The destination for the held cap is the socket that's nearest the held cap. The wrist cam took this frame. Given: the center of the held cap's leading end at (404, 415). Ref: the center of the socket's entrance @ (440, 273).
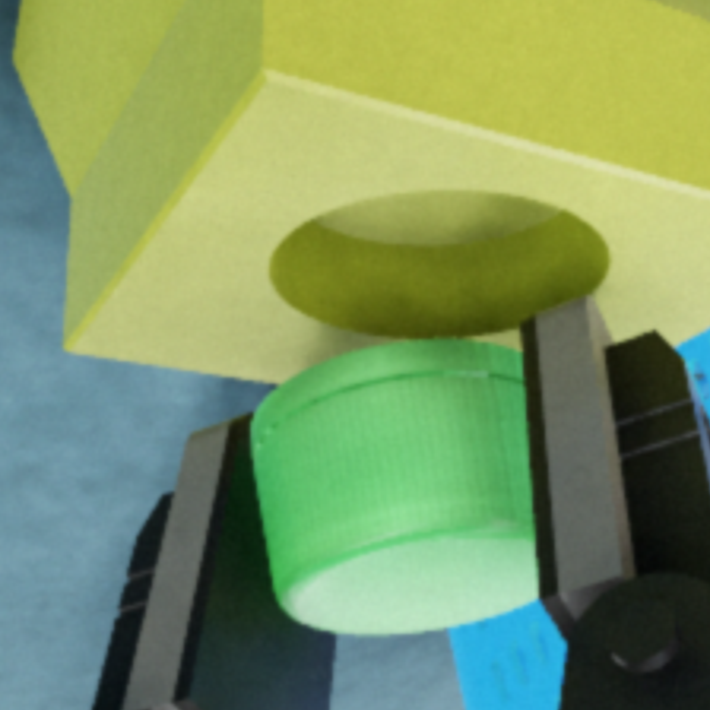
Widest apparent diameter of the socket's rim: 341 px
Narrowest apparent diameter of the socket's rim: 148 px
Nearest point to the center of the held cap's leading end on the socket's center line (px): (444, 376)
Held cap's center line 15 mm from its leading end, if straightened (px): (408, 562)
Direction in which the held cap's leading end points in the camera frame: [-0.16, -0.89, 0.42]
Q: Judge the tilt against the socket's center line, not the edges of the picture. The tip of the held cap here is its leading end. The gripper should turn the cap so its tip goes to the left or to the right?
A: So the tip goes to the right.
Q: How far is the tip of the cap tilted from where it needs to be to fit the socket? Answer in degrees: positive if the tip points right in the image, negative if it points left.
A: -7°
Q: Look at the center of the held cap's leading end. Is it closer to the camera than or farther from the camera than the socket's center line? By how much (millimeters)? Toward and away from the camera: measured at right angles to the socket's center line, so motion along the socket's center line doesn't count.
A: Farther, 10.4 mm
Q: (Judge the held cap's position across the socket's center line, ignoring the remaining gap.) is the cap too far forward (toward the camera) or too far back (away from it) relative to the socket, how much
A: too far back, 10.4 mm
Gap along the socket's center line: 10.4 mm
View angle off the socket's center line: 65°
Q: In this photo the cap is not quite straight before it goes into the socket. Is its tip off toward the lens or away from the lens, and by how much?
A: Away from the lens, 7°
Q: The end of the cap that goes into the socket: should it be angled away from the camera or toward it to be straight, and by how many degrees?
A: Toward the camera, 7°
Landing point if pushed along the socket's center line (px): (401, 319)
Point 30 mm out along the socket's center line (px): (452, 585)
